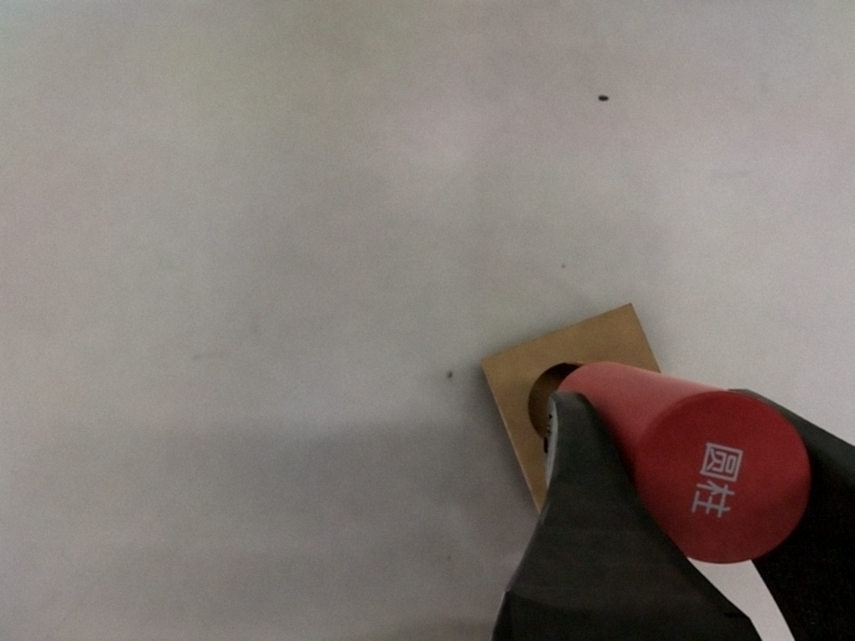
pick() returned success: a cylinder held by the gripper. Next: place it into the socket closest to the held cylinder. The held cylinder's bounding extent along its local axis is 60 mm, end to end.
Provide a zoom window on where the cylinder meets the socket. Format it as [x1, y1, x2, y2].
[470, 250, 770, 550]
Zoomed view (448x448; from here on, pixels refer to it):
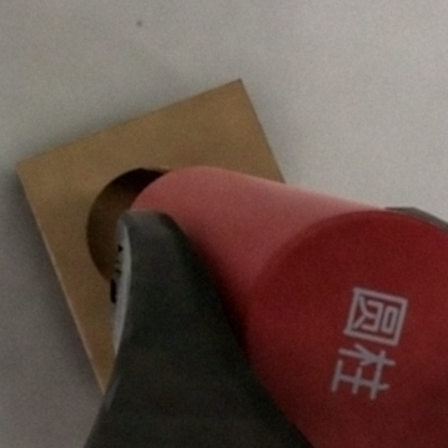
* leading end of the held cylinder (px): x=200, y=243
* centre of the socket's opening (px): x=157, y=234
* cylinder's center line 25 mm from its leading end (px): x=249, y=274
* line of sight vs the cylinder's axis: 19°
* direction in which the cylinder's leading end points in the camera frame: [0.03, -0.02, 1.00]
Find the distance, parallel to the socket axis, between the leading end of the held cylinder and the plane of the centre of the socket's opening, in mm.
Hard to tell from nearly end-on: roughly 21 to 40 mm. A side view would help.
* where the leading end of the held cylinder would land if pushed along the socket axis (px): x=171, y=235
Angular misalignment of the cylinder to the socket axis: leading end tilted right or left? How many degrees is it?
4° left
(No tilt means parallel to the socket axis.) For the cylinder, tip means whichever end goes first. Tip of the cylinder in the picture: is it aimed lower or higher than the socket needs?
higher
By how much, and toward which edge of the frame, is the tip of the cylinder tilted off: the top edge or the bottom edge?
7° toward the top edge
